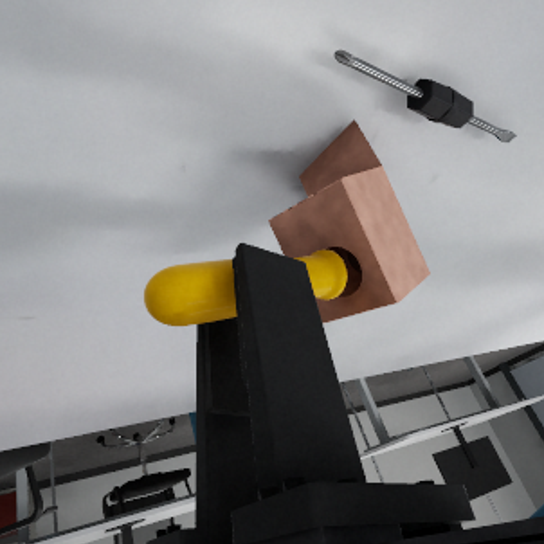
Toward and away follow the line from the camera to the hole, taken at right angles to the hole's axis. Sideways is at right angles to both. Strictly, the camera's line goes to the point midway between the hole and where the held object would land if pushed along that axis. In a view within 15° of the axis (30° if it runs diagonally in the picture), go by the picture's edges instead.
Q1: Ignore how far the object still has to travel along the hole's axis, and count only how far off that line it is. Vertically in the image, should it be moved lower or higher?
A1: Lower
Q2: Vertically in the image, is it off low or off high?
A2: High
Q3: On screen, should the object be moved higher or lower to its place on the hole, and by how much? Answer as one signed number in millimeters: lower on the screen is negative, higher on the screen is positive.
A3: -1 mm
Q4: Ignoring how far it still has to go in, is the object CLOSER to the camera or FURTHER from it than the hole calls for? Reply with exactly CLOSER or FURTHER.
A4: FURTHER
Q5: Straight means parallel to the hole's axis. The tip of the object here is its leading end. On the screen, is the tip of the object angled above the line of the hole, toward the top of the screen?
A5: No
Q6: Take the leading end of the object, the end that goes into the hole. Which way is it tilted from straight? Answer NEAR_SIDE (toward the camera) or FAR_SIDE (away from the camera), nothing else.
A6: NEAR_SIDE
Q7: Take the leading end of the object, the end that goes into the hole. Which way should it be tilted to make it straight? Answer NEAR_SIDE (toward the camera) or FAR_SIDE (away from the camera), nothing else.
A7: FAR_SIDE
